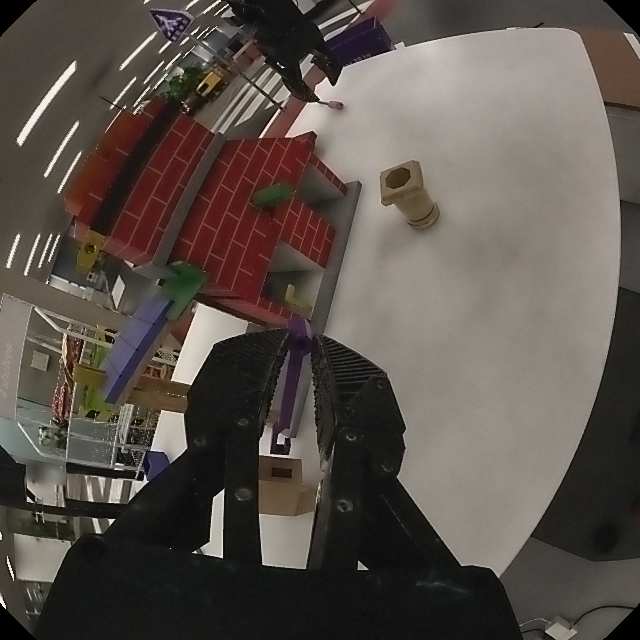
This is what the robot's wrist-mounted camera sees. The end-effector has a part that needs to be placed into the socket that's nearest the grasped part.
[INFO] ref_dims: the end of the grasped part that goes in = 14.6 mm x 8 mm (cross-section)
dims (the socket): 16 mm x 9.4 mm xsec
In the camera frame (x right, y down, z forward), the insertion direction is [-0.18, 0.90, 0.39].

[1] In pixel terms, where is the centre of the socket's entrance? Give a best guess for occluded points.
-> [281, 472]
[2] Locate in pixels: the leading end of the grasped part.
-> [279, 451]
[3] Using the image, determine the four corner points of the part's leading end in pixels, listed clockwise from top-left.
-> [269, 446], [288, 447], [289, 455], [269, 454]
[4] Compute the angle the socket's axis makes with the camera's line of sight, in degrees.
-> 36 degrees
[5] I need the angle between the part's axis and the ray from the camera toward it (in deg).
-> 39 degrees
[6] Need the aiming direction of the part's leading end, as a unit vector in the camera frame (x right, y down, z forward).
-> [-0.19, 0.89, 0.41]
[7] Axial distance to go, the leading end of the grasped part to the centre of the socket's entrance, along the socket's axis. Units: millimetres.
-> 14.0 mm
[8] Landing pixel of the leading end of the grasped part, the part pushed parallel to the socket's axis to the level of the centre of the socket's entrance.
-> [277, 461]
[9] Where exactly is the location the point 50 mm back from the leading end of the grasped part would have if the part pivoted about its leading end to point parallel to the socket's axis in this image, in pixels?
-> [286, 403]
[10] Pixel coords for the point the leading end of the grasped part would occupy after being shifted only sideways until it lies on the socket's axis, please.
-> [283, 462]
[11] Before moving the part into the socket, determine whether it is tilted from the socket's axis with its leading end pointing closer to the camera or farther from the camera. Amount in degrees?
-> Farther, 1 degree
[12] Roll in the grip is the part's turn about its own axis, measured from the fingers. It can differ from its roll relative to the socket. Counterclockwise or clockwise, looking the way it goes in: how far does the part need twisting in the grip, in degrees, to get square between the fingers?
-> clockwise, 7 degrees
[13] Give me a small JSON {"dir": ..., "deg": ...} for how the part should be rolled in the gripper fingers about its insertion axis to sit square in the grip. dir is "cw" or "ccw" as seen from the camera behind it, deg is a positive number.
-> {"dir": "cw", "deg": 7}
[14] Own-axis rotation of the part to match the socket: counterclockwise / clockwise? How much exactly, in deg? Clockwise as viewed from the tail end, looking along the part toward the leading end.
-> Clockwise, 4 degrees
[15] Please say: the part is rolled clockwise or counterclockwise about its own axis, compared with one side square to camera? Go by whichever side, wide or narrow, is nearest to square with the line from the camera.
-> Counterclockwise
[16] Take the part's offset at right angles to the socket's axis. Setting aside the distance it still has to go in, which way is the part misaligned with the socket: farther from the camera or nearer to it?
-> Farther
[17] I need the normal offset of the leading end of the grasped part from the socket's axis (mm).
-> 11.5 mm
